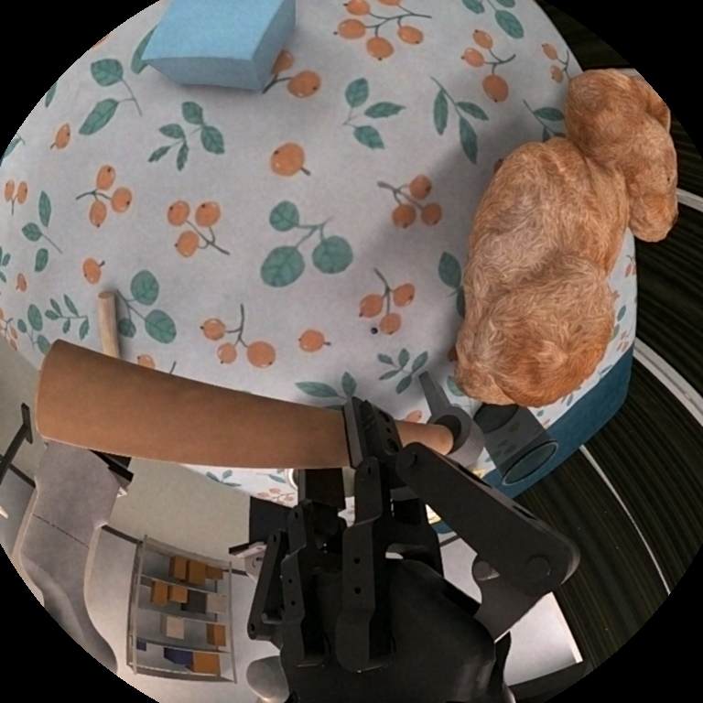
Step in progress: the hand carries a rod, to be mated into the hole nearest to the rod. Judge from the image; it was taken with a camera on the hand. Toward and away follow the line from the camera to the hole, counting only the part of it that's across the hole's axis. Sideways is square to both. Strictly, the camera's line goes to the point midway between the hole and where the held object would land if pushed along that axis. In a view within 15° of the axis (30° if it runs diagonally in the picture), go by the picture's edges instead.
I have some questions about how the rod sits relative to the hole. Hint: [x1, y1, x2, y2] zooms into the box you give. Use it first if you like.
[340, 360, 500, 520]
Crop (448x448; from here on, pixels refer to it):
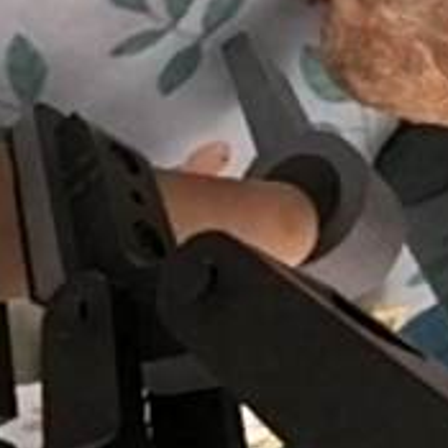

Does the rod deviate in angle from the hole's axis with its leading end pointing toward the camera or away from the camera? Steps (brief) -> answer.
Leading end at (276, 227)
50 mm back along its center line: (202, 228)
If it were straight, that would be at (194, 161)
The difference has a component of 41.8 px toward the camera
At about 3.02 px/mm, that's 41.8 / 3.02 = 13.8 mm
Its tail end leans asin(13.8 / 50) = 16° that way, so its leading end points away from the camera
Final answer: away

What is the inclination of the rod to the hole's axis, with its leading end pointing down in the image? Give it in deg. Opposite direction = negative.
-13

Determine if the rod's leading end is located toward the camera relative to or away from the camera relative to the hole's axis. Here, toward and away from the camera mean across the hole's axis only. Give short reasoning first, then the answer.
Leading end at (276, 227), hole at (297, 197)
Gap along the axis ≈ 10.6 mm
Pushed straight in, it lands at (290, 238)
Its miss has a component of 21.9 px toward the camera
Scale that way ≈ 2.57 px/mm
Offset = 21.9 / 2.57 = 8.5 mm
Final answer: toward

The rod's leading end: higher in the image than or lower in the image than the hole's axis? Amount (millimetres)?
11.3 mm lower

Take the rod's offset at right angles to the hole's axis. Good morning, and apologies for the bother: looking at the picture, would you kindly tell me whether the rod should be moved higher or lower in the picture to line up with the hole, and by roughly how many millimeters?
Higher, by 11.3 mm
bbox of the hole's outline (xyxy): [254, 153, 341, 242]
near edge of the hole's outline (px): (328, 222)
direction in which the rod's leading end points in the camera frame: [0.64, 0.27, 0.72]
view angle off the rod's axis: 22°
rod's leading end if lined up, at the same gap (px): (283, 184)
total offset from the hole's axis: 14.1 mm
